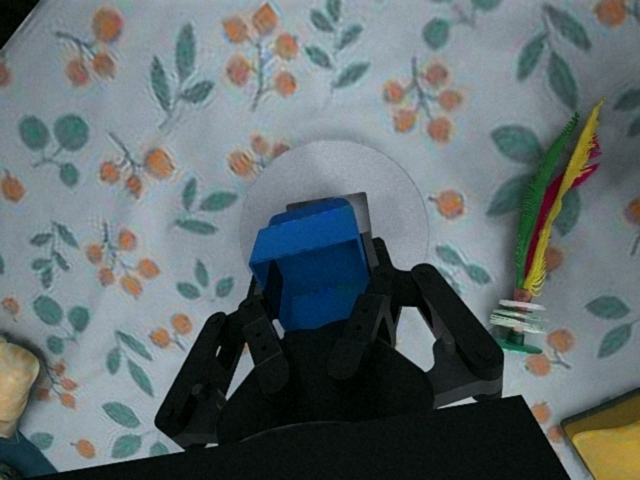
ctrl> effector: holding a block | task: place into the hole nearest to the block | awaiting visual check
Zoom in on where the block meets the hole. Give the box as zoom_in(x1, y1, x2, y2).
zoom_in(260, 140, 450, 330)
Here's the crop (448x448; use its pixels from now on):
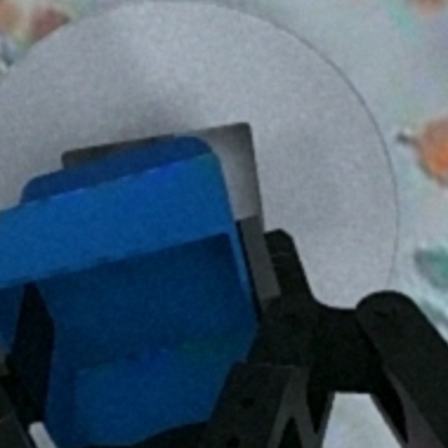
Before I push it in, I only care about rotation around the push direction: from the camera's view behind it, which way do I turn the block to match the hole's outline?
Clockwise
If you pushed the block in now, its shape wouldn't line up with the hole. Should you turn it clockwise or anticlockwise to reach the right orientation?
Turn it clockwise.
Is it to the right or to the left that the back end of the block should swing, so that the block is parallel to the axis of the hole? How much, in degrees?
Left, 5.8°
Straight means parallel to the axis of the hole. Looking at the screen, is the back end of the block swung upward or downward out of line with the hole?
downward
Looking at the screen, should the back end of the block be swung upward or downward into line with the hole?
upward
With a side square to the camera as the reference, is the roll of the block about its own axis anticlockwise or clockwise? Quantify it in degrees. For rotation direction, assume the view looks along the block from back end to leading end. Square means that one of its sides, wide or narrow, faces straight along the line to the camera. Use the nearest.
Anticlockwise, 15.9°
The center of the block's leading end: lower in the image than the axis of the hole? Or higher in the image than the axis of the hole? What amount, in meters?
Higher, 0.0001 m
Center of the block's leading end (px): (137, 238)
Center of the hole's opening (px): (168, 231)
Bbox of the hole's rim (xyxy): [59, 120, 276, 333]
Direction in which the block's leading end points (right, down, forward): [-0.02, -0.53, 0.85]
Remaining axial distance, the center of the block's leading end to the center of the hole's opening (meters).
Unclear when looking along the axis: probably 0.0030 to 0.0270 m. A look from the side would help.
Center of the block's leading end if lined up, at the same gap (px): (166, 239)
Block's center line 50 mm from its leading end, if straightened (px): (116, 278)
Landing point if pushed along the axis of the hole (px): (141, 230)
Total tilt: 22.6°
